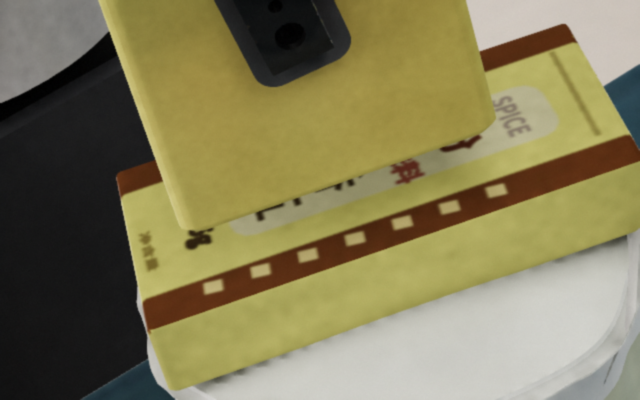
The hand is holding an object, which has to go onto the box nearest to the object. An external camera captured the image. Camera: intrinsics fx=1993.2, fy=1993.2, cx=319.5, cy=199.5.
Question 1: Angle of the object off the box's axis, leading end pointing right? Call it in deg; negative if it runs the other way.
0

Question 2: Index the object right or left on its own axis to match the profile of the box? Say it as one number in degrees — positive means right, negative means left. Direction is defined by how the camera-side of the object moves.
-1

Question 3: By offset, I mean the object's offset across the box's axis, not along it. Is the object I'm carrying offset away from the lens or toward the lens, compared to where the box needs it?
It's offset away from the lens.

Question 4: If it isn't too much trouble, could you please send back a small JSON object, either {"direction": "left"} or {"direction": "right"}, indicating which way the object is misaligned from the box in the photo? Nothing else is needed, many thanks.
{"direction": "left"}

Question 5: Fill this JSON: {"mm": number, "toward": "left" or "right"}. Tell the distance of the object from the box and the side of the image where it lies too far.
{"mm": 8.1, "toward": "left"}

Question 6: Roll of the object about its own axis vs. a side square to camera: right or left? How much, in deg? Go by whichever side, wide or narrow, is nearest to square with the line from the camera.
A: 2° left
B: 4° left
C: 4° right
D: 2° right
D

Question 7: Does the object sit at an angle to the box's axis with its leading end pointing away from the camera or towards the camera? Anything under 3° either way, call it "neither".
neither
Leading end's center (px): (310, 99)
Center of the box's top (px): (367, 167)
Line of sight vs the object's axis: 54°
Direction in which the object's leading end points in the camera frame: [0.25, 0.74, 0.63]
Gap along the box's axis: 19.3 mm
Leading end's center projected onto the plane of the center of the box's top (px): (329, 161)
